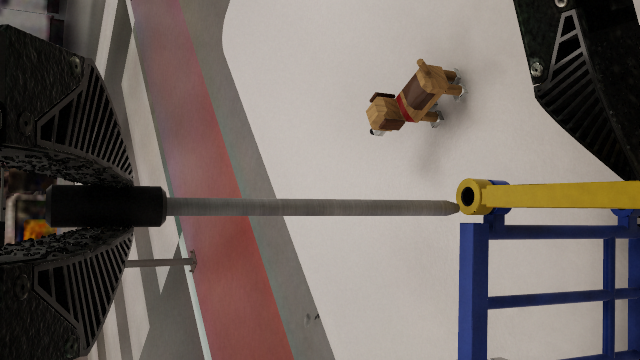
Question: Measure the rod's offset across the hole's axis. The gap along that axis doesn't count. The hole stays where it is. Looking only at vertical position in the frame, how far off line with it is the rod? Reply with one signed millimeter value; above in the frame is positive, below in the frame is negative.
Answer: -4.6 mm

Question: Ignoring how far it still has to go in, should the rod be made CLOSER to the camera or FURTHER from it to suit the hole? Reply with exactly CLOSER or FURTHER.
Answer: CLOSER

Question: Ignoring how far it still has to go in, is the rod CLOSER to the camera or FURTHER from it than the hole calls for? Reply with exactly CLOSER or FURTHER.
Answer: FURTHER

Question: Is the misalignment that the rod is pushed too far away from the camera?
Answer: Yes

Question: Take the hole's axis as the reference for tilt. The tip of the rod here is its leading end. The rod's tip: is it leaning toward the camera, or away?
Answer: toward

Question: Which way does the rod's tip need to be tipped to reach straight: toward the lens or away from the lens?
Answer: Away from the lens, by 7°.
